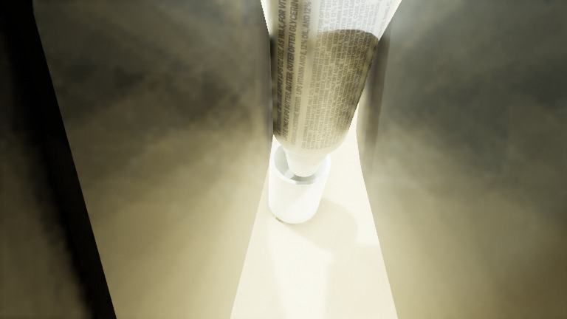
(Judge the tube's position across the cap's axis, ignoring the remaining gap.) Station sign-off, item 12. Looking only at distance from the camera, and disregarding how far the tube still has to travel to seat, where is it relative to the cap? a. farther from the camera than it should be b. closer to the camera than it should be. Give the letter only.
b
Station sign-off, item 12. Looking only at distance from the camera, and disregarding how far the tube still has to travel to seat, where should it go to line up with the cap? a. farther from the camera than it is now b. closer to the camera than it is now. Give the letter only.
a
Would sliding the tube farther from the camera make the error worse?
No
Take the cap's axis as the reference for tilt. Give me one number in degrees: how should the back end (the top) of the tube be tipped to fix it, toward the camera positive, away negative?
-7°
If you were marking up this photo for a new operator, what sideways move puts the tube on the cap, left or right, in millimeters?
Left, 0.8 mm
